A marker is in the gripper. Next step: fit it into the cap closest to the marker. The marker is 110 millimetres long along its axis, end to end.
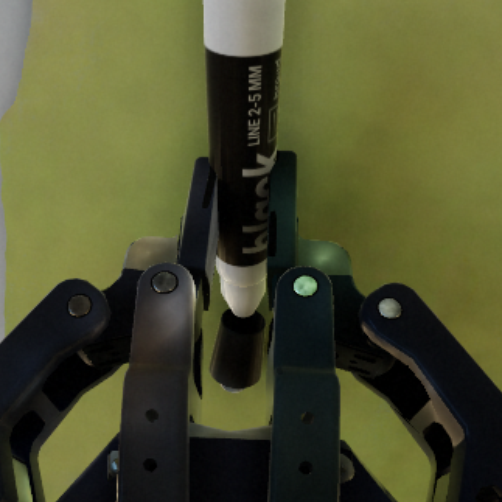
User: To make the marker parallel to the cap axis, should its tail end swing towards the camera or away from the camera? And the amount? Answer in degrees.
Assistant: Away, 13.7°

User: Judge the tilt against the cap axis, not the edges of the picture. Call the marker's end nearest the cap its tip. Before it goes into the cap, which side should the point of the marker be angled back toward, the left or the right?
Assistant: It should be angled back toward the left.

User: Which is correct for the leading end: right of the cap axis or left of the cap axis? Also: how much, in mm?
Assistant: Left, 0.6 mm

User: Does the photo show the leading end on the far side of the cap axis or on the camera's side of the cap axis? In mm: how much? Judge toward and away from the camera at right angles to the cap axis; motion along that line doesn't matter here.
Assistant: Far side, 3.0 mm

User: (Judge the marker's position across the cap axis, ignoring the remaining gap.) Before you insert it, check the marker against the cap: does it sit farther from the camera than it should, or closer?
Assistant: Farther
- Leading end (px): (243, 308)
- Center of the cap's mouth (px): (243, 320)
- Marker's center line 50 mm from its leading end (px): (242, 188)
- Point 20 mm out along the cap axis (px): (251, 271)
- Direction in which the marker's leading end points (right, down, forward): [-0.05, 0.84, 0.54]
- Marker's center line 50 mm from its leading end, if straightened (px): (266, 171)
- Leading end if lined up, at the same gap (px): (244, 313)
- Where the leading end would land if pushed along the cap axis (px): (242, 315)
